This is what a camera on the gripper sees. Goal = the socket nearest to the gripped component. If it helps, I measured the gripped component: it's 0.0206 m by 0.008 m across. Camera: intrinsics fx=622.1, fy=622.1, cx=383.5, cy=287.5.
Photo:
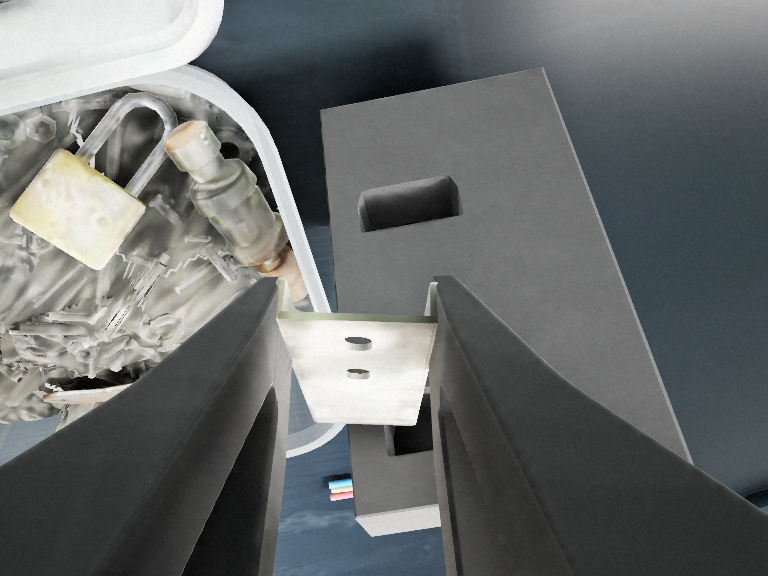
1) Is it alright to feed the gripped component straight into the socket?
Not yet. Tilt the gripped component's rear end 7° left and 8° away from the camera, pivoting on its leading end. Turn it 9° counterclockwise, as seen from its rear end. Shift the gripped component 15.1 mm right and 4.8 mm towards the camera. Then push it straight in.
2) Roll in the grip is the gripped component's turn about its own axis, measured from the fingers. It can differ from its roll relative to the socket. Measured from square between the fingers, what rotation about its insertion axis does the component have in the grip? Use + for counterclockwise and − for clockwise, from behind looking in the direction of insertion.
-3°
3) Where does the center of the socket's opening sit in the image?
(445, 414)
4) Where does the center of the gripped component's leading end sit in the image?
(365, 405)
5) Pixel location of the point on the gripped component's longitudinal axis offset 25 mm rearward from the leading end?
(362, 367)
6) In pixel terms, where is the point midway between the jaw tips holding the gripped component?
(359, 313)
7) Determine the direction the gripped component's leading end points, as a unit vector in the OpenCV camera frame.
[-0.01, 0.43, 0.90]
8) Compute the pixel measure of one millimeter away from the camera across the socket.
4.6
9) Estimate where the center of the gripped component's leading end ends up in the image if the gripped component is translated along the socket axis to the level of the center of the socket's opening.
(371, 416)
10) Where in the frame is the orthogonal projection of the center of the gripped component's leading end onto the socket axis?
(443, 403)
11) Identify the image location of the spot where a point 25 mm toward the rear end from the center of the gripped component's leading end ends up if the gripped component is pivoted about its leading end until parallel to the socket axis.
(341, 353)
